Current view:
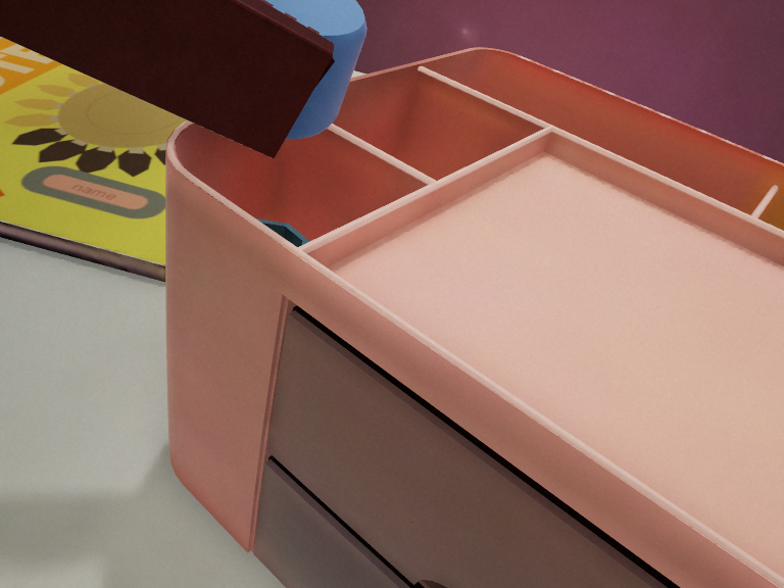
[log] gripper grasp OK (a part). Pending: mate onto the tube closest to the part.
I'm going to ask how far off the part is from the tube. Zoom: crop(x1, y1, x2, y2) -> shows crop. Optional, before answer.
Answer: crop(60, 20, 460, 420)
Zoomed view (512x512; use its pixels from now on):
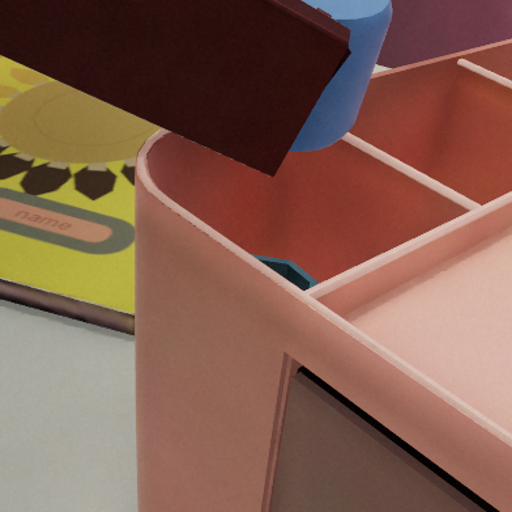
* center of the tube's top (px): [261, 285]
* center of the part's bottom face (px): [271, 104]
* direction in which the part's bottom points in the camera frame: [-0.30, 0.66, 0.69]
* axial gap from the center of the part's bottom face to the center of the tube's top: 33.3 mm
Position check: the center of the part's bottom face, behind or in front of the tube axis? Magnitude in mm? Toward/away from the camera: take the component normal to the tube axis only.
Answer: 0.6 mm behind
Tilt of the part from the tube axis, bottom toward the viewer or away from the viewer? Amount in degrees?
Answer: 8.3 deg away
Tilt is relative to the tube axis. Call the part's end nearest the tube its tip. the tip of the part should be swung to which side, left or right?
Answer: right
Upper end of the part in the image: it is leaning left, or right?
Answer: right
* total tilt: 10.2 deg
